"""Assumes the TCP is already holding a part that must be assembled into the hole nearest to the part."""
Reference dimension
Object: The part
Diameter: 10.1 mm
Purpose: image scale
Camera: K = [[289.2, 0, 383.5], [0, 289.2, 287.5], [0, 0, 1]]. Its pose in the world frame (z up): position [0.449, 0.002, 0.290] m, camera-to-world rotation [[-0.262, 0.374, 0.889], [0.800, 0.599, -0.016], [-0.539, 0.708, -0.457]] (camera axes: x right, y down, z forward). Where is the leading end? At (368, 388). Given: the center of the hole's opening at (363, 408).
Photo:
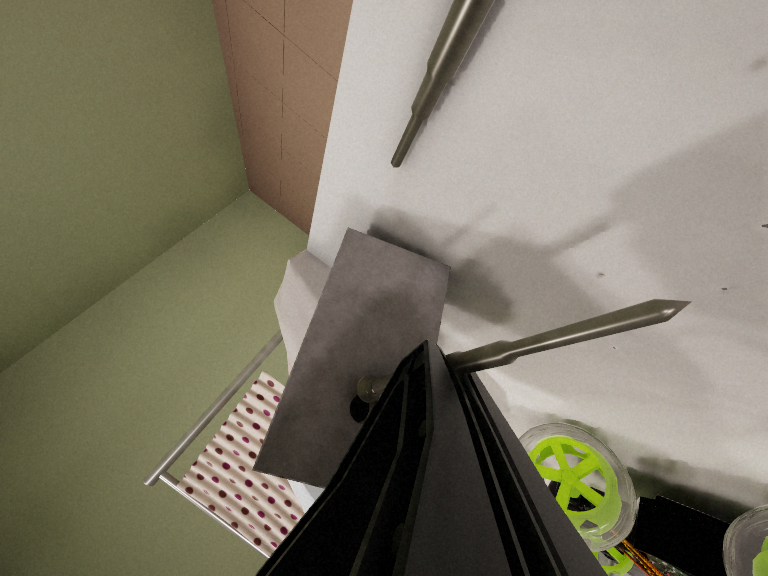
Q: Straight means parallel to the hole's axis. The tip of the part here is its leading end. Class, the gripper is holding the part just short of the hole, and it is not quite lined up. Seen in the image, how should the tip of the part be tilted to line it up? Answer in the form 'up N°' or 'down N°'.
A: up 2°

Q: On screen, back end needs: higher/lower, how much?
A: Lower, 2°

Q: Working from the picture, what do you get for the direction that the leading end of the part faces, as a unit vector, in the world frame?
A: [0.99, -0.12, 0.13]

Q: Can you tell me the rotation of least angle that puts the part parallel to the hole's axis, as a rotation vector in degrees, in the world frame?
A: [0, 7, 7]

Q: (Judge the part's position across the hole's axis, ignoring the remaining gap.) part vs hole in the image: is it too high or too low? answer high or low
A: high

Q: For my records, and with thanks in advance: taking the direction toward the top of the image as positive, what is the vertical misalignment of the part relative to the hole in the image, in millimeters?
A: +7 mm

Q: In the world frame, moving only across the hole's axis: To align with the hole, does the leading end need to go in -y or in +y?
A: +y

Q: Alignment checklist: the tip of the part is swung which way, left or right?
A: left

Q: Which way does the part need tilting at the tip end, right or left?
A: Right

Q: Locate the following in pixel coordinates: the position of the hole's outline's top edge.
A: (364, 393)

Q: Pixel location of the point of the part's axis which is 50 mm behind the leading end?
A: (440, 369)

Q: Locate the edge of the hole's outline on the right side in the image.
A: (377, 408)

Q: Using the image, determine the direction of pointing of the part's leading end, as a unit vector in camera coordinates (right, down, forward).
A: [-0.42, 0.39, 0.82]

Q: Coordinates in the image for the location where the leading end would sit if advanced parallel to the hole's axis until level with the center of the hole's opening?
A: (365, 389)
